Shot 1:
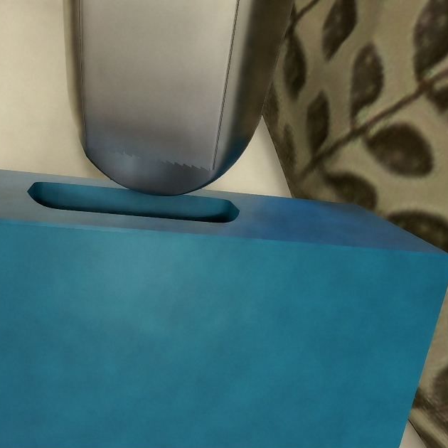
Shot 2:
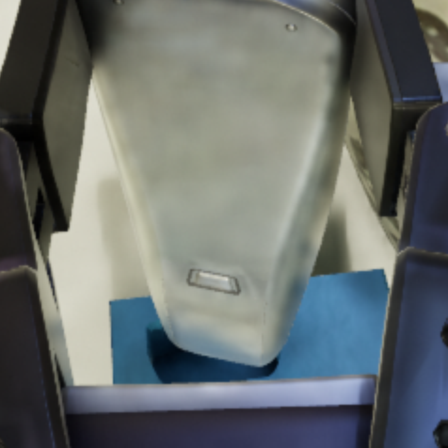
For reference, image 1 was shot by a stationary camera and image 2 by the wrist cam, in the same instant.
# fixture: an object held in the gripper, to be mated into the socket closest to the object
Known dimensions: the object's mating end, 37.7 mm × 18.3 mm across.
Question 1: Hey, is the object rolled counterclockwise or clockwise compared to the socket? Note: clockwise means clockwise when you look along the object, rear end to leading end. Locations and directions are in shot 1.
clockwise
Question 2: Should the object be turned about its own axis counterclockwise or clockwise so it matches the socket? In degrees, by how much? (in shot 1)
20° counterclockwise
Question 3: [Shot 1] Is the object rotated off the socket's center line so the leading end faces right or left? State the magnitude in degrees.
0°
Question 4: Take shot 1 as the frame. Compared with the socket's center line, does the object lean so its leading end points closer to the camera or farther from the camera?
farther
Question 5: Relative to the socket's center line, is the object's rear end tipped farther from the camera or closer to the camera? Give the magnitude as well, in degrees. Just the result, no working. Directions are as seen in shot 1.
6° closer
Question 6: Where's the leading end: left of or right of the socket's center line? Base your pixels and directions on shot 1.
right
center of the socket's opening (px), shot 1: [137, 201]
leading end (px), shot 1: [155, 189]
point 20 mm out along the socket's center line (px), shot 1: [147, 96]
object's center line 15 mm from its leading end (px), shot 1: [162, 110]
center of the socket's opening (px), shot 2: [215, 346]
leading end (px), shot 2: [225, 344]
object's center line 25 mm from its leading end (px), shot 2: [224, 314]
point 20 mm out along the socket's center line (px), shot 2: [214, 317]
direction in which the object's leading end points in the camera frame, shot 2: [0.04, 0.59, 0.81]
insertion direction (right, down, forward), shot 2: [0.04, 0.67, 0.74]
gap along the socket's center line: 3.0 mm
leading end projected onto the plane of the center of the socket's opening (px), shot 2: [225, 348]
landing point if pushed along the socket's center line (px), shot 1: [153, 204]
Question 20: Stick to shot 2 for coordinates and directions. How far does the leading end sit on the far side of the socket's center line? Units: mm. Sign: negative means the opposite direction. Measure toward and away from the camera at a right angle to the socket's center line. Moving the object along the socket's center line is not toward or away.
-0.6
